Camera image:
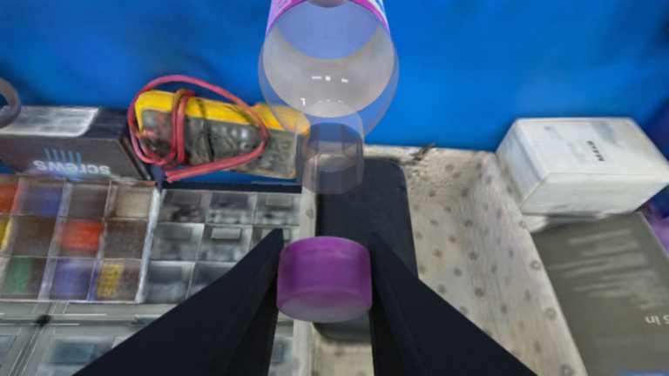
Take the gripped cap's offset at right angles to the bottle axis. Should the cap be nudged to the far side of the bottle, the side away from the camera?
No

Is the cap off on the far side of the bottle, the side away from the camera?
Yes

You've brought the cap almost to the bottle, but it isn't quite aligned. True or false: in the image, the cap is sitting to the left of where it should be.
True

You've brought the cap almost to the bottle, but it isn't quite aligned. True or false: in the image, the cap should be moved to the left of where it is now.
False
